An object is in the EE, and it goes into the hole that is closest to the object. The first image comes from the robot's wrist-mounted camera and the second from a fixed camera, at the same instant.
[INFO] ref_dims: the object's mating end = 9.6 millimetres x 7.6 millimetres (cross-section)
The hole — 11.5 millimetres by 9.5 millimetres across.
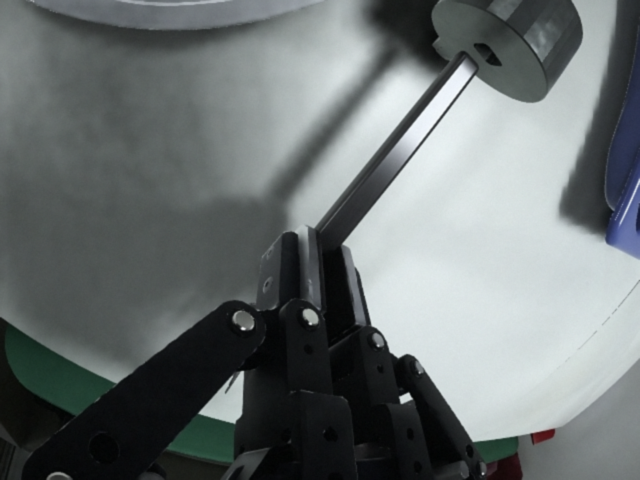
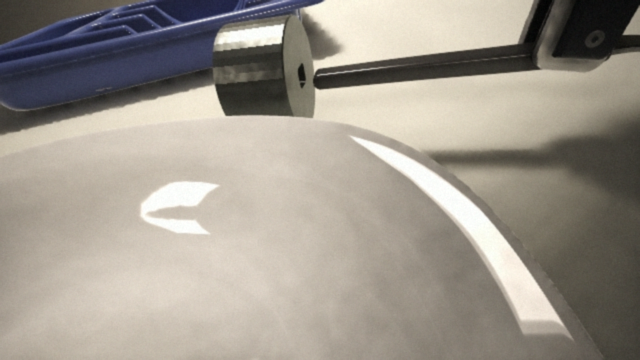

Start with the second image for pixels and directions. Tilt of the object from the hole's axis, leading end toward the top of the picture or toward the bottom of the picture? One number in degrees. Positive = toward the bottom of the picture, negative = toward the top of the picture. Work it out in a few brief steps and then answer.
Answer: Leading end at [313, 79]
50 mm back along its center line: [429, 68]
If it were straight, that would be at [429, 69]
The difference has a component of 1.1 px toward the top of the picture
At about 2.53 px/mm, that's 1.1 / 2.53 = 0.4 mm
Its rear end leans asin(0.4 / 50) = 0° that way
Answer: 0
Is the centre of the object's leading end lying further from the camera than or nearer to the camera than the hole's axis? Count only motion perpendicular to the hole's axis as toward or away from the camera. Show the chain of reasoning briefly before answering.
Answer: The second image: leading end at [313, 79], hole at [302, 75]
The first image: leading end at [470, 57], hole at [487, 54]
Let g be the gap along the axis, d the offset away from the second image's camera, and s the offset downward in the second image
s ≈ 2.2 mm
In the second image it looks 5.2 mm out along the axis: 0.96 g + 0.27 d = 5.2
In the first image it looks -3.9 mm across the axis (right is positive): 0.66 d - 0.75 s = -3.9
Solving: g = 6.4 mm, d = -3.4 mm
Answer: Nearer
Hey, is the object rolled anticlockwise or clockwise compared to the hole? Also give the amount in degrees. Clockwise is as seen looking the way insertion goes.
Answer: 6° anticlockwise
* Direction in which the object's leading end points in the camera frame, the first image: [0.58, -0.73, -0.36]
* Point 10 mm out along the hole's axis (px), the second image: [322, 73]
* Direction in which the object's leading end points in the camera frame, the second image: [-0.97, 0.02, 0.23]
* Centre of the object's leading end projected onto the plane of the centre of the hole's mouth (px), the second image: [300, 81]
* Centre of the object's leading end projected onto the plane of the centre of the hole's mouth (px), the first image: [479, 46]
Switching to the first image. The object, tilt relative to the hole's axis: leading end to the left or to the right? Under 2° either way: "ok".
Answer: ok
